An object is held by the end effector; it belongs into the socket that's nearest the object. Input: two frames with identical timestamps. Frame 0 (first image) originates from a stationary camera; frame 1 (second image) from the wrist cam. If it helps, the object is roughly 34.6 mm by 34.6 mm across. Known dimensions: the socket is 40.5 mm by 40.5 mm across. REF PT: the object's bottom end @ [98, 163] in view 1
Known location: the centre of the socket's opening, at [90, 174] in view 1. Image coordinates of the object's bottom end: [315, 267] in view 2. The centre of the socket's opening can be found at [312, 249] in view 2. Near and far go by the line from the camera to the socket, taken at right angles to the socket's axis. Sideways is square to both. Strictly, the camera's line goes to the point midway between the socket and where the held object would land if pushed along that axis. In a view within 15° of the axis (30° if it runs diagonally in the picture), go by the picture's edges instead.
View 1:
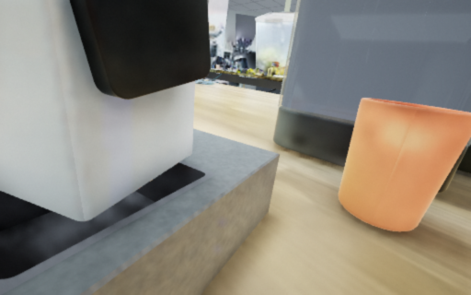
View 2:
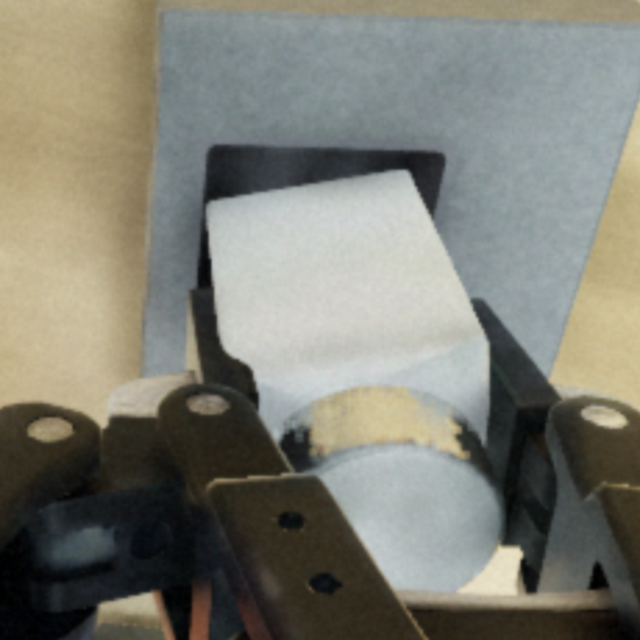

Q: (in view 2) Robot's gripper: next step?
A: Turn the object 13° clockwise, as seen from its back end. Shift the object 0.23 cm toward the camera. Then push it straight in.
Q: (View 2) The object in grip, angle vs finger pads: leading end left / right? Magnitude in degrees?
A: 0°
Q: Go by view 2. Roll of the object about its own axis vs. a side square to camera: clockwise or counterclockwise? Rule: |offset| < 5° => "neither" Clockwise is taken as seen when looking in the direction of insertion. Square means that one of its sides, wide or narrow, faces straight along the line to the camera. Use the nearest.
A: Clockwise
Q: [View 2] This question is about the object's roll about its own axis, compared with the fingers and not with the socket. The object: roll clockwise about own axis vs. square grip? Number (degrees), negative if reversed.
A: -12
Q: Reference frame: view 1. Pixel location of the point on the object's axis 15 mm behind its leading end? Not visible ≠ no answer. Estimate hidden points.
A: [90, 102]
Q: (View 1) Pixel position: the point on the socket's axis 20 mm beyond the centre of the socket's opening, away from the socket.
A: [80, 90]
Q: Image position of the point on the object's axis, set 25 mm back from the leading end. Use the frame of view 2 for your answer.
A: [337, 350]
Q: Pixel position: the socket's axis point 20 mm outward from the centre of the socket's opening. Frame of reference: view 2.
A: [328, 315]
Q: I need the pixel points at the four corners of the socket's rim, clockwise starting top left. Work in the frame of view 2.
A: [207, 144], [448, 152], [405, 343], [192, 336]
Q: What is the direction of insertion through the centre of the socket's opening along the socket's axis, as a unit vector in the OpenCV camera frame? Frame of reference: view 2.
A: [0.02, -0.55, 0.83]
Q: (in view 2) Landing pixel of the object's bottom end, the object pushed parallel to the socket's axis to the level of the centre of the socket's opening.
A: [313, 260]
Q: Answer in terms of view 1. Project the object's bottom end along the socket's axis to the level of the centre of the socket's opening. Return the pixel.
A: [99, 171]
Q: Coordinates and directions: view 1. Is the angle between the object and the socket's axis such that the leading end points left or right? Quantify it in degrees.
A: 1° right
